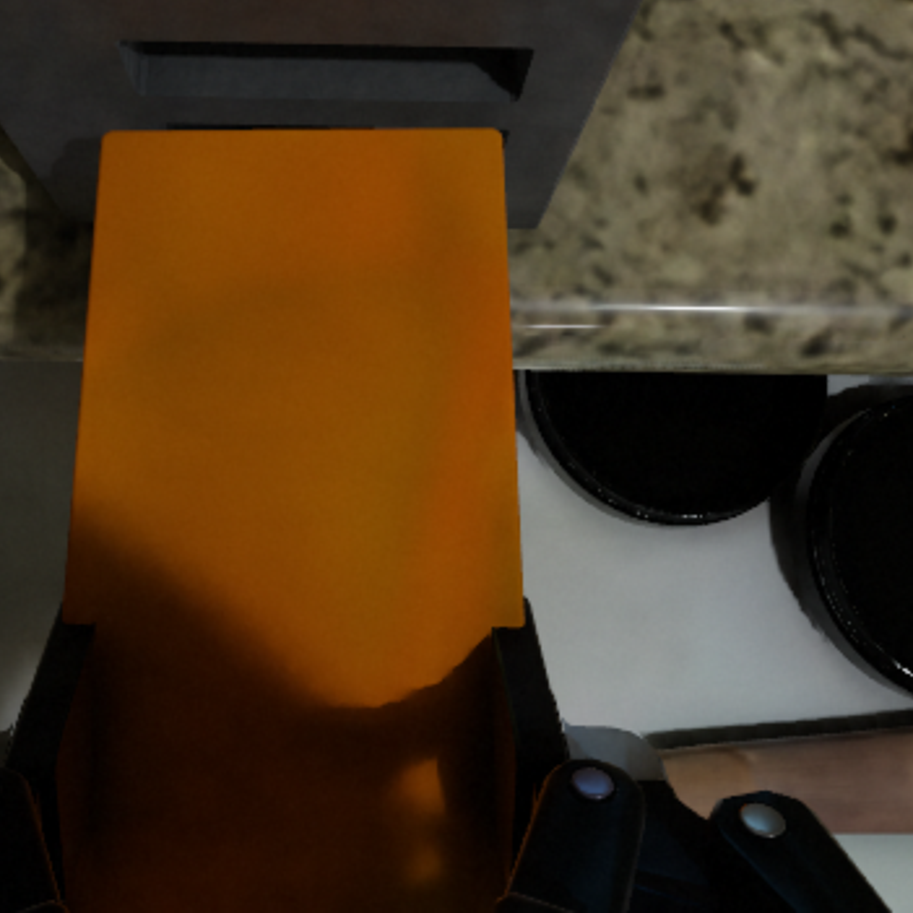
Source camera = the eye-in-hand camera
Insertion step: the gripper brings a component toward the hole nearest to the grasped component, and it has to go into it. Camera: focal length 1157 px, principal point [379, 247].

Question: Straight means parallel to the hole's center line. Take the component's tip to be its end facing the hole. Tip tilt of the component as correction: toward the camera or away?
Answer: As correction, the tip should be tilted 2° away from the camera.
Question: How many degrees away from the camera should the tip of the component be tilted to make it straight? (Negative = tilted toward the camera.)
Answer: 2°
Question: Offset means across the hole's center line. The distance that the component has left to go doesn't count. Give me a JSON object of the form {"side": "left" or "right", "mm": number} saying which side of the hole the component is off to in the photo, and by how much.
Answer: {"side": "left", "mm": 3.3}
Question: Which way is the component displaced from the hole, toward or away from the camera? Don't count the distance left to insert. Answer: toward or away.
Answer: away
